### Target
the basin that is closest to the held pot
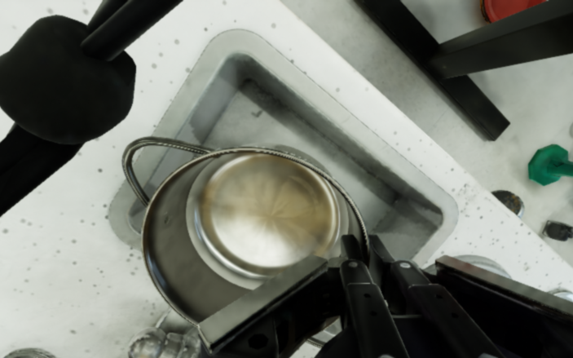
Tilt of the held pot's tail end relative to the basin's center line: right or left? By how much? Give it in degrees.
9 degrees left

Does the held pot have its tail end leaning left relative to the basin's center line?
Yes

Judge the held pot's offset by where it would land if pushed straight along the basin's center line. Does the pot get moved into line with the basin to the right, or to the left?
right

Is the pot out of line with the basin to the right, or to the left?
left

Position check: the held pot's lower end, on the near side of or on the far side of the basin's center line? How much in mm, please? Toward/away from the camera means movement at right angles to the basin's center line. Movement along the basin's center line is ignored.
11 mm to the near side

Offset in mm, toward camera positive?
11 mm

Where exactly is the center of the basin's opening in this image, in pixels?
(298, 219)

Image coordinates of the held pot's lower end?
(269, 216)

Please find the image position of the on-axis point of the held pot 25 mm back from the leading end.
(264, 231)

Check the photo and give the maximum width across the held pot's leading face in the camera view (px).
134

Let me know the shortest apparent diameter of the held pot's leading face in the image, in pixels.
120

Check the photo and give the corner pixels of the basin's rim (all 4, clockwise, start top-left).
(233, 42), (449, 215), (342, 339), (120, 224)

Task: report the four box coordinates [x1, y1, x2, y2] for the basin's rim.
[120, 42, 449, 339]

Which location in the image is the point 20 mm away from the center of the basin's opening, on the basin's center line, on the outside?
(301, 229)

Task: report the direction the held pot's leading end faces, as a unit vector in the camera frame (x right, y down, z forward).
[0.02, -0.34, 0.94]

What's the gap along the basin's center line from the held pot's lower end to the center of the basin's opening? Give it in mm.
10 mm

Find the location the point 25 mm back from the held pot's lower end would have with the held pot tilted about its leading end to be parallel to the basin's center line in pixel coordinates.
(270, 229)

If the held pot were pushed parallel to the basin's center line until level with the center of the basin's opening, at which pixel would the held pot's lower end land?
(269, 211)

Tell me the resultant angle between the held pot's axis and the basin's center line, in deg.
9
